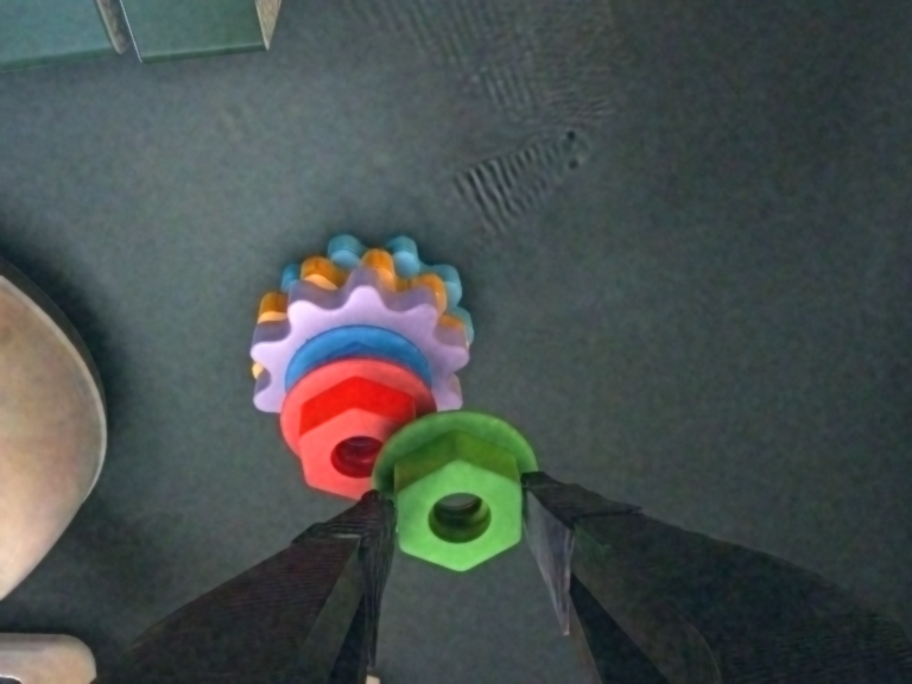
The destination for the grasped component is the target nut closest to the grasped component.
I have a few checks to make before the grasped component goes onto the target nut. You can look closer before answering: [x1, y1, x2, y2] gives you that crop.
[210, 250, 640, 680]
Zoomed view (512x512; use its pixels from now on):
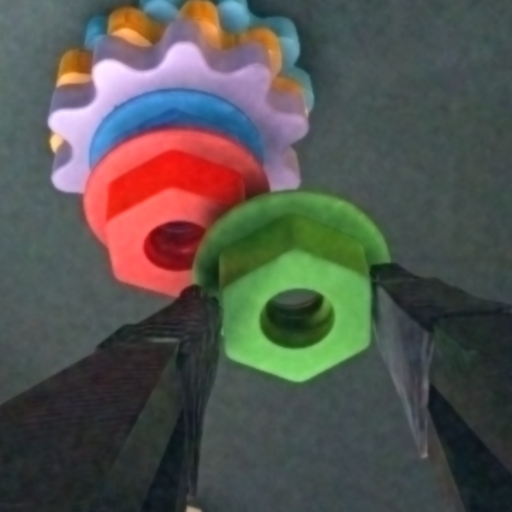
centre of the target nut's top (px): [178, 247]
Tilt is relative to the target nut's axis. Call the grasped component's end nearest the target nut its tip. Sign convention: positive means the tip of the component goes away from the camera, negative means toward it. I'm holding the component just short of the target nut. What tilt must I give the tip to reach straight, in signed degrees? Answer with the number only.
-11
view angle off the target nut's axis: 46°
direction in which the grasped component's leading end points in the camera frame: [-0.08, -0.44, 0.90]
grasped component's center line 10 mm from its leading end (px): [295, 307]
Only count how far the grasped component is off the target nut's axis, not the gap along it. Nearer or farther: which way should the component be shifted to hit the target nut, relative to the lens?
Nearer
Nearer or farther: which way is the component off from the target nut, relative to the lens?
Farther
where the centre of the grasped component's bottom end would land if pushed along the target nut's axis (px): [288, 251]
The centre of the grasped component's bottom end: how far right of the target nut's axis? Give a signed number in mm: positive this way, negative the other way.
19.4
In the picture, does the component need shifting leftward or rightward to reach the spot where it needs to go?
It needs shifting leftward.
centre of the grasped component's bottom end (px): [291, 271]
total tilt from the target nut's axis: 11°
